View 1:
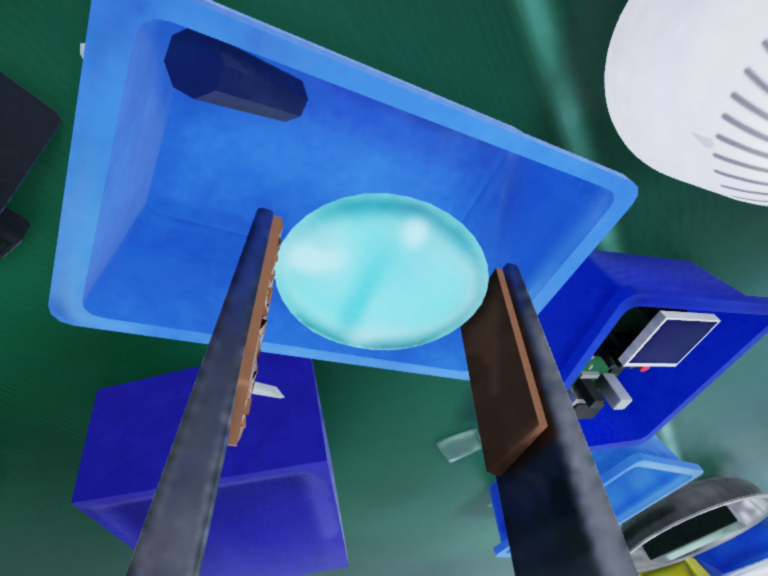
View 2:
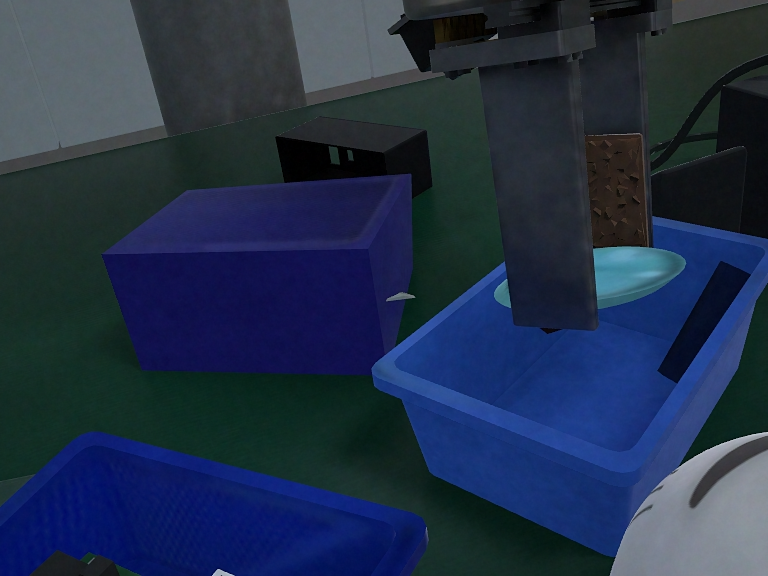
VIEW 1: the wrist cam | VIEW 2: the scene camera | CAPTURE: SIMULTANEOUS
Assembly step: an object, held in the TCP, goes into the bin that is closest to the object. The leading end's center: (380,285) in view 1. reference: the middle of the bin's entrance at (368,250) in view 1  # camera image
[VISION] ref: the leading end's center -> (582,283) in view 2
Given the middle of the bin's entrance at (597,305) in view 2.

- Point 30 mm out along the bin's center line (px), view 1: (394,325)
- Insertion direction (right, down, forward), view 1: [-0.23, -0.65, 0.72]
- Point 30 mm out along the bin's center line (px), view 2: (597,228)
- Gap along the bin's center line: 9.6 mm
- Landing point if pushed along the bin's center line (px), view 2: (582,306)
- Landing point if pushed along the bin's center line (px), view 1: (373,263)

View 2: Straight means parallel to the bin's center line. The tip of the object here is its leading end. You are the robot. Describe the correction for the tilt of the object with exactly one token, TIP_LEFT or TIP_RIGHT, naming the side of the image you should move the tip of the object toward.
TIP_LEFT

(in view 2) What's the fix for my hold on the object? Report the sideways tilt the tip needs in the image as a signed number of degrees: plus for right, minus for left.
-6°

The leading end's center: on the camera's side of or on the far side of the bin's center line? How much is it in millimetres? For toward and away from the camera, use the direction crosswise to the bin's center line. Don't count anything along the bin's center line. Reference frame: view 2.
1.2 mm to the camera's side

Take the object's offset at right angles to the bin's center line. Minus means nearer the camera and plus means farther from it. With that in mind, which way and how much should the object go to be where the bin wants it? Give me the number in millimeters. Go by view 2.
+1.2 mm

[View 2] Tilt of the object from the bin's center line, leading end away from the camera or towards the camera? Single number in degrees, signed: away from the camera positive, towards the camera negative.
-11

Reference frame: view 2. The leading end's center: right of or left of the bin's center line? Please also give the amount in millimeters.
5.0 mm left

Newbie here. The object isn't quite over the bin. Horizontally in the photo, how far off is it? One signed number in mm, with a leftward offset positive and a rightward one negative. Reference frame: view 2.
+5.0 mm
